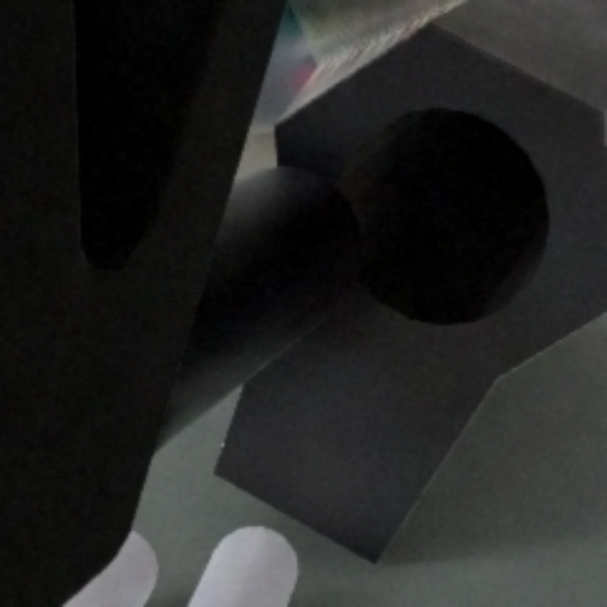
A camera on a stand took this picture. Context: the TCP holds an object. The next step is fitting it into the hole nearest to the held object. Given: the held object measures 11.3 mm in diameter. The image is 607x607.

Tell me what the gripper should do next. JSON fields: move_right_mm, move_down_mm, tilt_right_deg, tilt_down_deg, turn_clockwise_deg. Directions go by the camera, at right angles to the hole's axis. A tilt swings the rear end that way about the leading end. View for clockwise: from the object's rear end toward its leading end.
{"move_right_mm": 10.5, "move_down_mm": -1.7, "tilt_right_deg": 0, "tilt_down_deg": 5, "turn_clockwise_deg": 0}
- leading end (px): [284, 247]
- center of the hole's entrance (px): [440, 217]
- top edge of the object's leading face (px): [285, 166]
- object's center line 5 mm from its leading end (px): [258, 262]
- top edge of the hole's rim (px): [439, 107]
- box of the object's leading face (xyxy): [207, 166, 363, 328]
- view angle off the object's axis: 23 deg
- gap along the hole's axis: 3.0 mm
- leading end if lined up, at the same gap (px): [429, 229]
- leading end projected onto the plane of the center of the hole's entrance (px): [299, 235]
